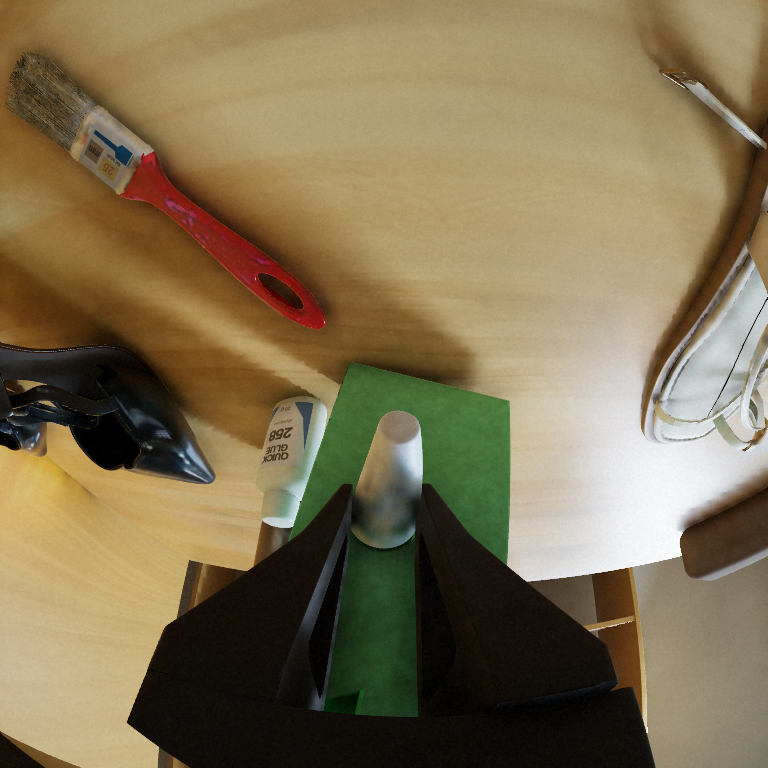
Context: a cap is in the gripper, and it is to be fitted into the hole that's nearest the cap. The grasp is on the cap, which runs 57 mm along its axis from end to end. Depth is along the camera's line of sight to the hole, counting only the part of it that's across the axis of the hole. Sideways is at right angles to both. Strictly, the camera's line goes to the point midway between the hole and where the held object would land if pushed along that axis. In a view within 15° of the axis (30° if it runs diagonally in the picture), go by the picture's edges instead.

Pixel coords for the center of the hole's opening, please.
(382, 515)

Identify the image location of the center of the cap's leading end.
(382, 518)

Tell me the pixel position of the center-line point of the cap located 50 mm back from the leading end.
(396, 441)

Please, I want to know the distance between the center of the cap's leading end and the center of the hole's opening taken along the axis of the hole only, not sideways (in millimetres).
10 mm

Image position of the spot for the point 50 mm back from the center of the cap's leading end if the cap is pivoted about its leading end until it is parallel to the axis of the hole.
(413, 443)

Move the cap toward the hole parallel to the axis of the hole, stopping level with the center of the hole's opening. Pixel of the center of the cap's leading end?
(379, 527)

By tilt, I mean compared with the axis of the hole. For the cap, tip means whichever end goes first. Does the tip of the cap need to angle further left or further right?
Further left

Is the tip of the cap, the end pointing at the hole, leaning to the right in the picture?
Yes

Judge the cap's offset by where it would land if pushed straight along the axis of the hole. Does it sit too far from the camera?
No.
